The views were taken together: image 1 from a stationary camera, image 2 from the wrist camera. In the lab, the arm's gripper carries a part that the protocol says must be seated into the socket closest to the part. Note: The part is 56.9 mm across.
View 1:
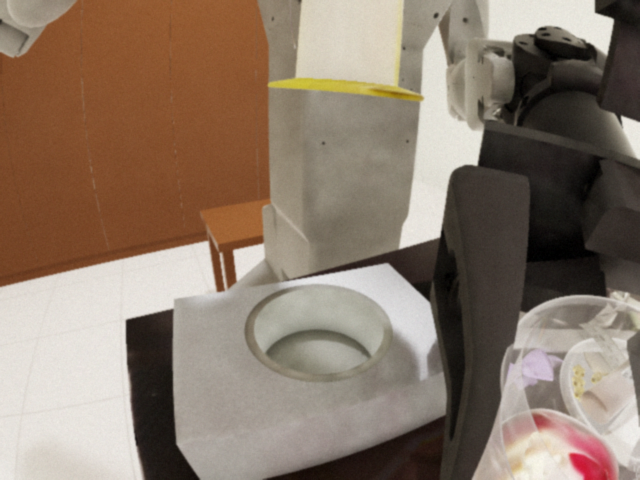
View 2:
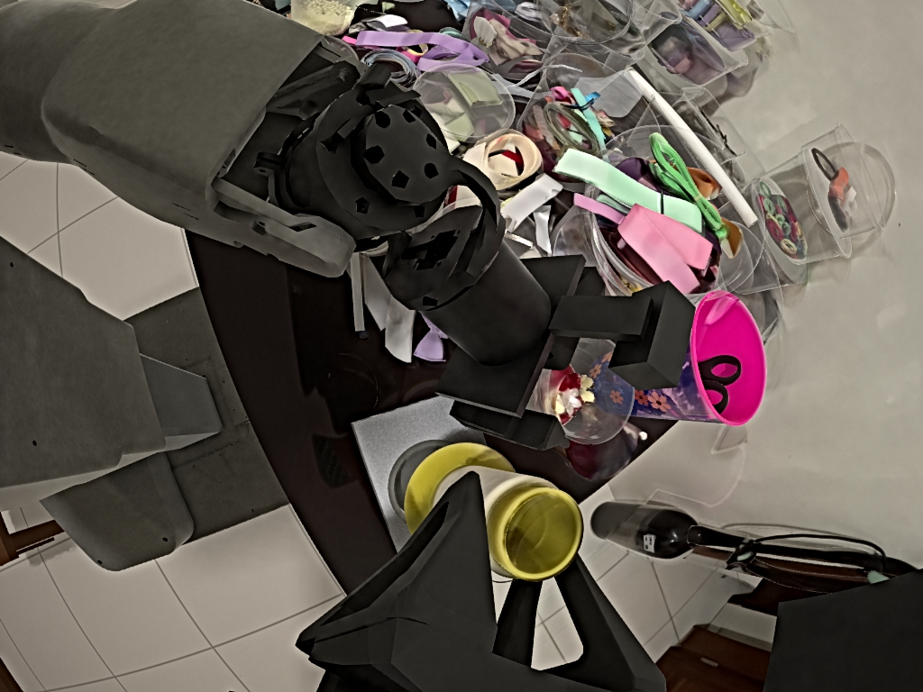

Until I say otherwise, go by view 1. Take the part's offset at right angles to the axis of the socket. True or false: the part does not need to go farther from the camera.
True
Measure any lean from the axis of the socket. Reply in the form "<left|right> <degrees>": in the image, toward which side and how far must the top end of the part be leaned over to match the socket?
left 3
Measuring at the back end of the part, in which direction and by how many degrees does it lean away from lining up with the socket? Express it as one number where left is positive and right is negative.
-3°
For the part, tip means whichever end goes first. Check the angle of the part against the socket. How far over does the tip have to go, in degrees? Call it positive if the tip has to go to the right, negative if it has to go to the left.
+3°
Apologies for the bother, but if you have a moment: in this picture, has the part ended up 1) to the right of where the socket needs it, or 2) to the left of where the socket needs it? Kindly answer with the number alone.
1
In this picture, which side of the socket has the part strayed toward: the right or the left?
It has strayed toward the right.
